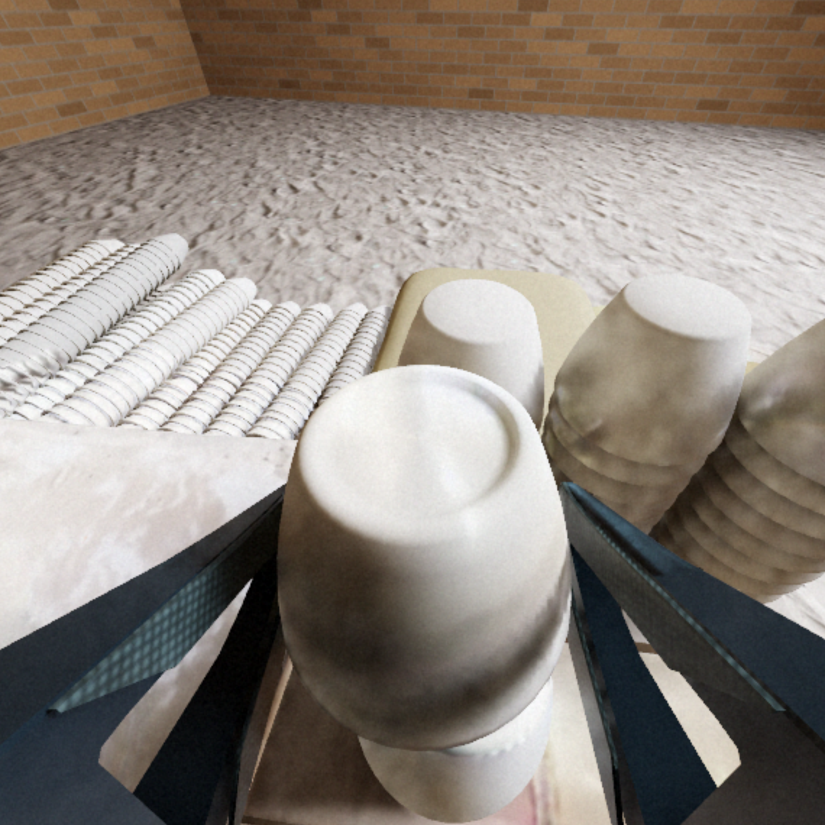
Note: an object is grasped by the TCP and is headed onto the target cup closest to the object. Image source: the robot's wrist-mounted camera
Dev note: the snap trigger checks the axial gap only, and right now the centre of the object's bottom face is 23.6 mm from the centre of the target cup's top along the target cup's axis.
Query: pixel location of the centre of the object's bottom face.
[426, 567]
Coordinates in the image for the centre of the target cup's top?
[459, 648]
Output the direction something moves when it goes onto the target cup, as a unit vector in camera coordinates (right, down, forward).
[0.00, 0.69, 0.72]
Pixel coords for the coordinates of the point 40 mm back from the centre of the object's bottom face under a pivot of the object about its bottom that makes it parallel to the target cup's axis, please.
[424, 481]
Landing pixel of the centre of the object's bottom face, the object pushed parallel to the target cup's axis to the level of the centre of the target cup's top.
[426, 596]
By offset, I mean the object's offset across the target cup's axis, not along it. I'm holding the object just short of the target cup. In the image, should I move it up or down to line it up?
down
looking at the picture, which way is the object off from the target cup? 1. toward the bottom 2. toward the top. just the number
2
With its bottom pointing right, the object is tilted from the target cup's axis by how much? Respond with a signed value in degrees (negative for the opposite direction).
+1
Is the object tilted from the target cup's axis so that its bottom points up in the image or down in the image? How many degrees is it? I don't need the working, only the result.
down, 6°
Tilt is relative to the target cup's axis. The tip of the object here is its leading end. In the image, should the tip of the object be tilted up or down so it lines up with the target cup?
up
